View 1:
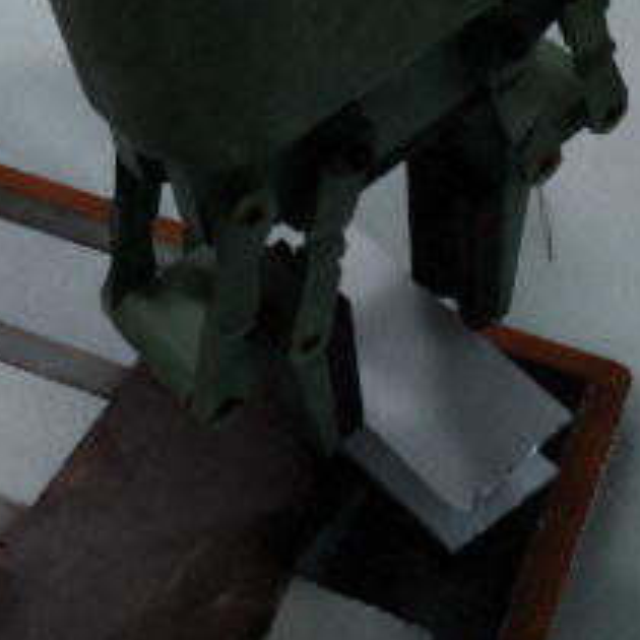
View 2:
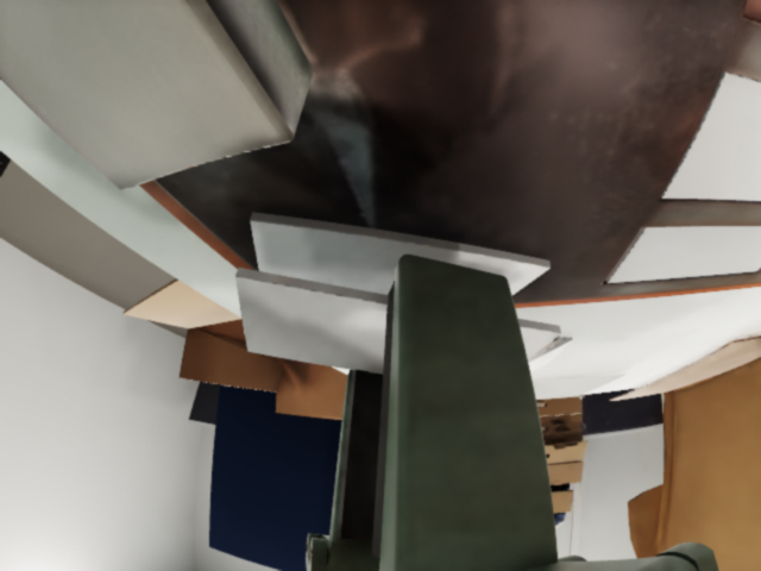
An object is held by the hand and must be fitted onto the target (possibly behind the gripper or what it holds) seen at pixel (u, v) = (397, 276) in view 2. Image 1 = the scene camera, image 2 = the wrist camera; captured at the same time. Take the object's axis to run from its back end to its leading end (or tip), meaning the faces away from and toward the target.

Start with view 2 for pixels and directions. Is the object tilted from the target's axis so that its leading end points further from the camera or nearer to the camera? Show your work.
If it were straight, the object would be seen about 75° from end-on
It's seen about 61° from end-on
Its back end leans 75 - 61 = 14° nearer to the camera, so its leading end points further from the camera
Answer: Further
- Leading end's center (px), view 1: (401, 361)
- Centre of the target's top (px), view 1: (396, 408)
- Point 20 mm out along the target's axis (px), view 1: (403, 352)
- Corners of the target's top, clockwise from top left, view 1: (241, 352), (349, 292), (561, 469), (452, 550)
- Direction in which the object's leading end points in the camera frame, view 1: [0.07, 0.59, 0.81]
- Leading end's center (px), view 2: (395, 339)
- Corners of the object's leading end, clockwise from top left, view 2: (238, 267), (559, 325), (492, 379), (249, 344)
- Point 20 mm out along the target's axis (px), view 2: (395, 349)
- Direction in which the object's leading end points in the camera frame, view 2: [0.04, -0.80, 0.60]
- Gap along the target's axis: 17.5 mm
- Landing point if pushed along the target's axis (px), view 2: (396, 275)
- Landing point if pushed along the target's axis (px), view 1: (395, 410)
